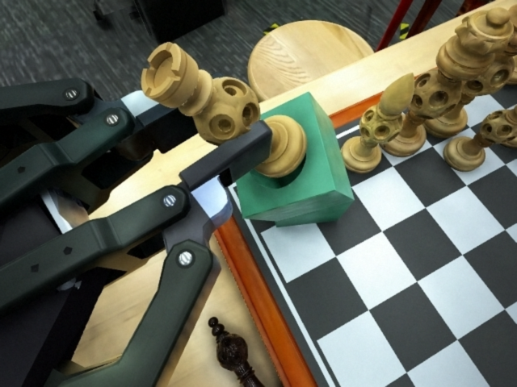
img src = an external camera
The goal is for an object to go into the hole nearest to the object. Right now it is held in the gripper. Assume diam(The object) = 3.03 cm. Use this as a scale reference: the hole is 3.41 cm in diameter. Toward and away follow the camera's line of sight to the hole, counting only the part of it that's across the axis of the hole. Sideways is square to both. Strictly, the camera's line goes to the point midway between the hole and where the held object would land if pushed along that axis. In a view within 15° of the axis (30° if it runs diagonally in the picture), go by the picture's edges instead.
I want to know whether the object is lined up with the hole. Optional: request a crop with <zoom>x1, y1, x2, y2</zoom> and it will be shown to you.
<zoom>120, 0, 370, 250</zoom>
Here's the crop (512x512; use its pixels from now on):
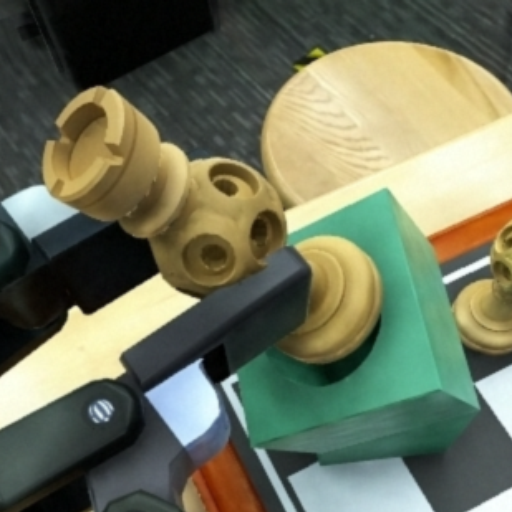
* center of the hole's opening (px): (318, 321)
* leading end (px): (328, 305)
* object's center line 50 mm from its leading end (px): (195, 215)
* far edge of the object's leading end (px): (286, 282)
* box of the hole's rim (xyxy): [261, 256, 381, 387]
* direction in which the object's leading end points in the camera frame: [0.53, 0.18, 0.83]
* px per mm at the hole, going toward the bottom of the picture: 3.9
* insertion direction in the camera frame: [0.49, 0.12, 0.86]
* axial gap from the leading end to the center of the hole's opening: 4.4 mm
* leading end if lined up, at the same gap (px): (310, 317)
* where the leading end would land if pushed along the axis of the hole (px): (335, 310)
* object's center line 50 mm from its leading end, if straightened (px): (204, 230)
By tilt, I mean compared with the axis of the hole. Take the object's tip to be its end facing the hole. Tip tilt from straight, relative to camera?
4° toward the camera.
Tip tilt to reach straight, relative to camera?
4° away from the camera.
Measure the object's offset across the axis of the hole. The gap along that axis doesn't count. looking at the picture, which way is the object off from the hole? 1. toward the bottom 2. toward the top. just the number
2
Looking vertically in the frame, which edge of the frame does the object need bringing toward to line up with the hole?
The bottom edge
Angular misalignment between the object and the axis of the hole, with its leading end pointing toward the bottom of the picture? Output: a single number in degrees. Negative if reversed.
2
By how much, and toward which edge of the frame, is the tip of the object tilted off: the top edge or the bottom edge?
2° toward the bottom edge
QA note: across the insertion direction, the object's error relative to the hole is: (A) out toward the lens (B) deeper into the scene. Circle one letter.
A
